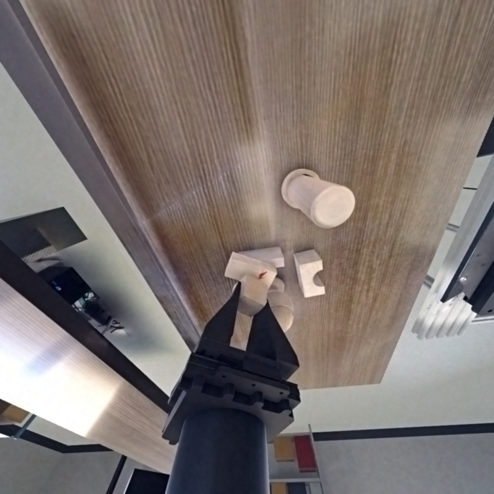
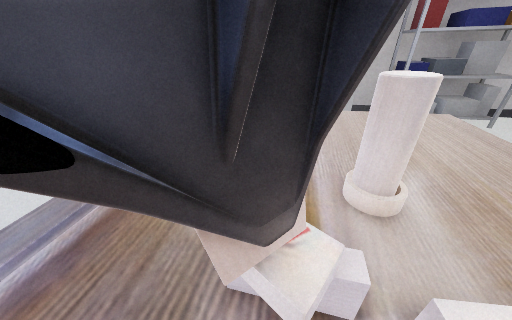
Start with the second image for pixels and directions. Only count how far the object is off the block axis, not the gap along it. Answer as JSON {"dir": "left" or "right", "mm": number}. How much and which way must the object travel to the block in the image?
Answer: {"dir": "right", "mm": 5.3}

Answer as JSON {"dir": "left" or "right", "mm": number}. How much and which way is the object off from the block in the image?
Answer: {"dir": "left", "mm": 5.3}

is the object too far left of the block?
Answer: yes

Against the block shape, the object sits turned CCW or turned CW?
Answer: CW

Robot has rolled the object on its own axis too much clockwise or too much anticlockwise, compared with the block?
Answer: clockwise

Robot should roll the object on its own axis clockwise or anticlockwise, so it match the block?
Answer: anticlockwise

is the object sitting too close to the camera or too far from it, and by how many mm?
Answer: too close to the camera, 7.9 mm

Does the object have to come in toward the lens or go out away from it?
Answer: out

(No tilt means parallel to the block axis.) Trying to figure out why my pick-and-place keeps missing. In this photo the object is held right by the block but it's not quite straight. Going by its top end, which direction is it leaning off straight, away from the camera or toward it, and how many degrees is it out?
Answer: Toward the camera, 3°

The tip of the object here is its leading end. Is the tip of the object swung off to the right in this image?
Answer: Yes.

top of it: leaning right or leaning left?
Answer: left
